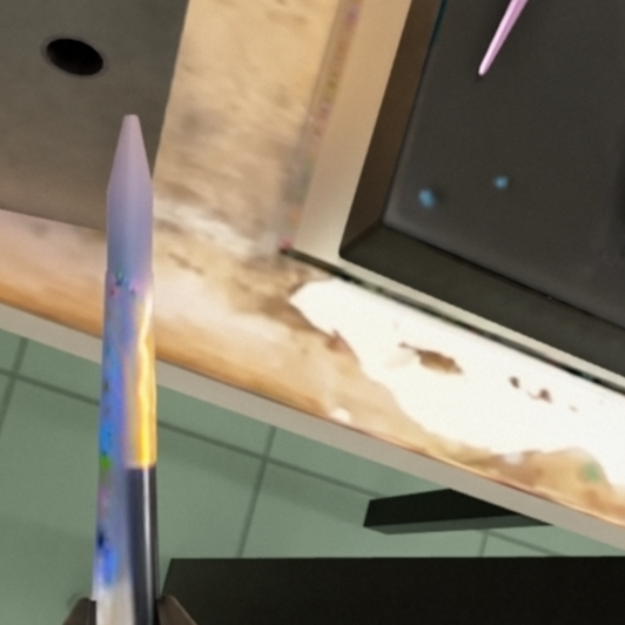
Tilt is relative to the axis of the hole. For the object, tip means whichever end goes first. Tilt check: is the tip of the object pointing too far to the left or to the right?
left
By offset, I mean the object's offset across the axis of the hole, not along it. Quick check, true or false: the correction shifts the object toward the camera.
False
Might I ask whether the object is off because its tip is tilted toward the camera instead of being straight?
Yes
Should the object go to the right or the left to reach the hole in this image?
The left
